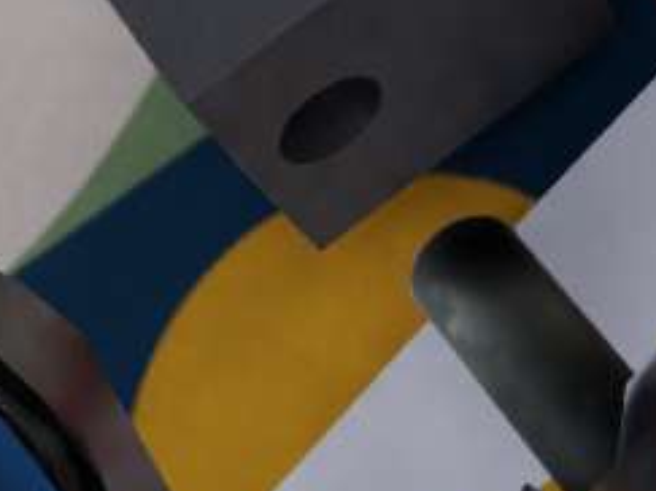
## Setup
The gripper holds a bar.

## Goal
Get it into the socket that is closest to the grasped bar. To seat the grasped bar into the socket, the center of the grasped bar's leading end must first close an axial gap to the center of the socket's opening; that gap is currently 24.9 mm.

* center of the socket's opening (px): (330, 121)
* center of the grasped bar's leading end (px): (443, 240)
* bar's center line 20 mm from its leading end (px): (535, 353)
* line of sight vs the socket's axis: 61 degrees
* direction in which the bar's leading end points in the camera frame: [-0.53, -0.67, 0.52]
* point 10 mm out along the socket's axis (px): (370, 173)
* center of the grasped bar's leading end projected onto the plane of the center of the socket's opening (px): (339, 106)
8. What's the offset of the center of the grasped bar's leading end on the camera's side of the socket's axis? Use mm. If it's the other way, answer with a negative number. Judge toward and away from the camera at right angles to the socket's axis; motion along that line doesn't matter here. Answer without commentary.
1.9
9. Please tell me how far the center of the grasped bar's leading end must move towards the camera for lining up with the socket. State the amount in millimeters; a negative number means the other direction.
-1.9
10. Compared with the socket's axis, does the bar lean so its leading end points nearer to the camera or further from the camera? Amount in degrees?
further, 5 degrees
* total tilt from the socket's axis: 5 degrees
